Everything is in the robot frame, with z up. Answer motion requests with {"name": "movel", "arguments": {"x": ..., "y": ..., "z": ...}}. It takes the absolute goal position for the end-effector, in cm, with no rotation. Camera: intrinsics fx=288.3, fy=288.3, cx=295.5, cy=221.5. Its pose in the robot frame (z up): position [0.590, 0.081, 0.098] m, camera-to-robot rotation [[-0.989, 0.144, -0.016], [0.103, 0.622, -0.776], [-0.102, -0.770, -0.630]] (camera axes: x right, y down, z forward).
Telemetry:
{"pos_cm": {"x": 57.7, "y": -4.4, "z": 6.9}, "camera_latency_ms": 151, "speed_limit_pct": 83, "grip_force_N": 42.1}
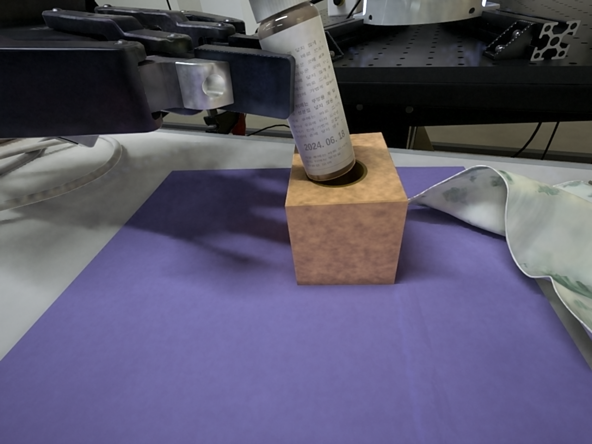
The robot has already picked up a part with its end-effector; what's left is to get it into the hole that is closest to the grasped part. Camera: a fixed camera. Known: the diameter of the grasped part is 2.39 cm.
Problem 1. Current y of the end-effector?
-4.4 cm

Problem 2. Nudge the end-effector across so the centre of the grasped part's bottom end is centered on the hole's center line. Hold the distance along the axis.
{"name": "movel", "arguments": {"x": 57.4, "y": -4.6, "z": 6.9}}

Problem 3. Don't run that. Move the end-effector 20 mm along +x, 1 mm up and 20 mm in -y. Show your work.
Now at {"x": 57.7, "y": -4.4, "z": 6.9}
Move by {"x": 2.0, "y": -2.0, "z": 0.1}
x: 57.7 + 2.0 = 59.7
y: -4.4 - 2.0 = -6.4
z: 6.9 + 0.1 = 7.0
So: {"name": "movel", "arguments": {"x": 59.7, "y": -6.4, "z": 7.0}}
